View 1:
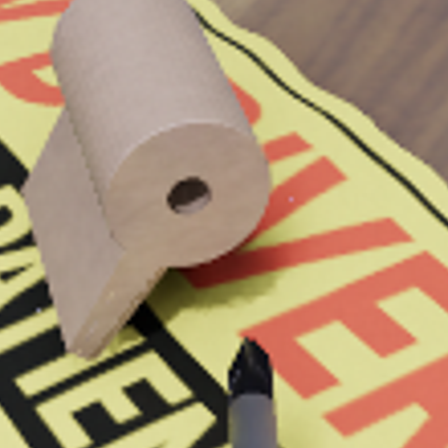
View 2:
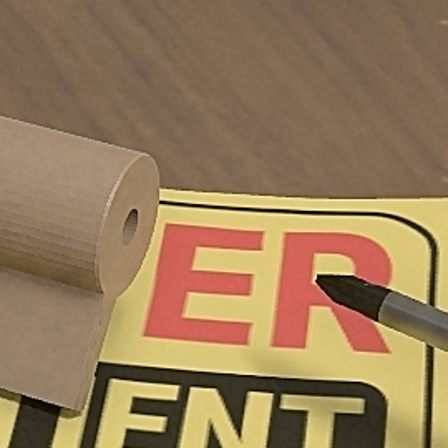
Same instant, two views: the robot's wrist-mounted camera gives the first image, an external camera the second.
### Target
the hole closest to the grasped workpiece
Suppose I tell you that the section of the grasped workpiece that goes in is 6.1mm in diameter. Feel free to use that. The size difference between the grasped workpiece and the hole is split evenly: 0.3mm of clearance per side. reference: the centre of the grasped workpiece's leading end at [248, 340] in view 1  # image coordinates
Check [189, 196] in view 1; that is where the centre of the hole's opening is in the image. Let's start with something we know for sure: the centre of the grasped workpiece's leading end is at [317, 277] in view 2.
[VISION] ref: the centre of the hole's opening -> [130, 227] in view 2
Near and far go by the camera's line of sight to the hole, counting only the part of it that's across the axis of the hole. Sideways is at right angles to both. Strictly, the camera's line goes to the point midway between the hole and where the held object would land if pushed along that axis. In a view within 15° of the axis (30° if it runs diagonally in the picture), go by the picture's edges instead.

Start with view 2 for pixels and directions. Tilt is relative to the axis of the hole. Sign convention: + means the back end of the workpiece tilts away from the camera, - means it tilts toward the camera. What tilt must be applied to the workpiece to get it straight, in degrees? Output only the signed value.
+11
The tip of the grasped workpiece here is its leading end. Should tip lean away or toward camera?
toward
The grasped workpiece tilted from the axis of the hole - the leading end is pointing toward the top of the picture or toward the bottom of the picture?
Up
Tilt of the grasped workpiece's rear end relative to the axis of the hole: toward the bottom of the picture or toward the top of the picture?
Down
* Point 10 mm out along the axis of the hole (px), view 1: [205, 235]
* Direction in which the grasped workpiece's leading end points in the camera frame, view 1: [0.02, -0.61, 0.79]
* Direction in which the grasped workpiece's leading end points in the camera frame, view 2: [-0.82, -0.35, 0.45]
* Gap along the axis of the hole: 34.7 mm
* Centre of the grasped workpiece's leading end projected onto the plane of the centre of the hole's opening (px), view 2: [129, 227]
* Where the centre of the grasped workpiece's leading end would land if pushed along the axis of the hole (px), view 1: [187, 196]
